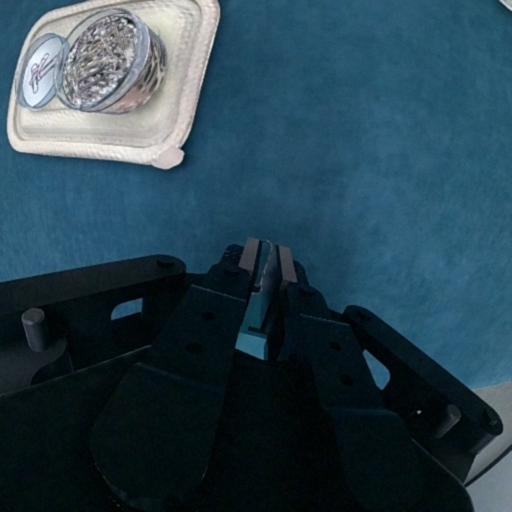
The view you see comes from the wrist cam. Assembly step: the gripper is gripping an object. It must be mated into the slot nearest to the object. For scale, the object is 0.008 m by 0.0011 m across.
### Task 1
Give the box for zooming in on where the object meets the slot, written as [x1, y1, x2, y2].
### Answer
[170, 230, 300, 360]
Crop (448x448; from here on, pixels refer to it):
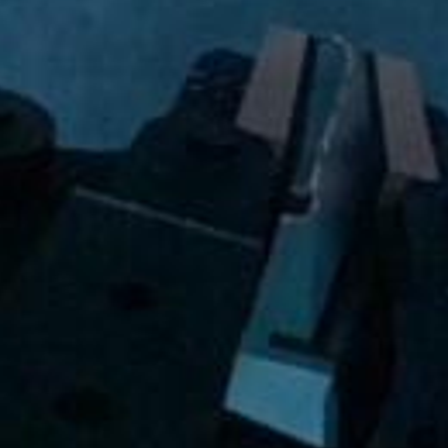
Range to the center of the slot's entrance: 14.0 cm
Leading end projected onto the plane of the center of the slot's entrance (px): (251, 332)
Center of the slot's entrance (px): (303, 346)
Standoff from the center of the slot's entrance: 20.4 mm

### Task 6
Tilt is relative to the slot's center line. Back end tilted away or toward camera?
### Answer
away
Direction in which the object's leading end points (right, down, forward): [-0.26, 0.92, 0.30]
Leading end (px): (284, 222)
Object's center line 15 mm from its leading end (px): (312, 127)

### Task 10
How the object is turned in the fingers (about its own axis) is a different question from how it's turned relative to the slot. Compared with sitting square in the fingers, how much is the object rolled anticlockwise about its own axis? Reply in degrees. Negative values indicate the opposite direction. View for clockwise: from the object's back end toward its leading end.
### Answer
-12

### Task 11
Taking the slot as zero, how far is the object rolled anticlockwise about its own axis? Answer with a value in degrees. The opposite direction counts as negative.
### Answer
-11

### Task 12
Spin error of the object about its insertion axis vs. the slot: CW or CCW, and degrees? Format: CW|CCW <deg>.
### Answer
CW 11
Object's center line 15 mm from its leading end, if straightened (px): (312, 130)
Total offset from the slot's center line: 8.2 mm
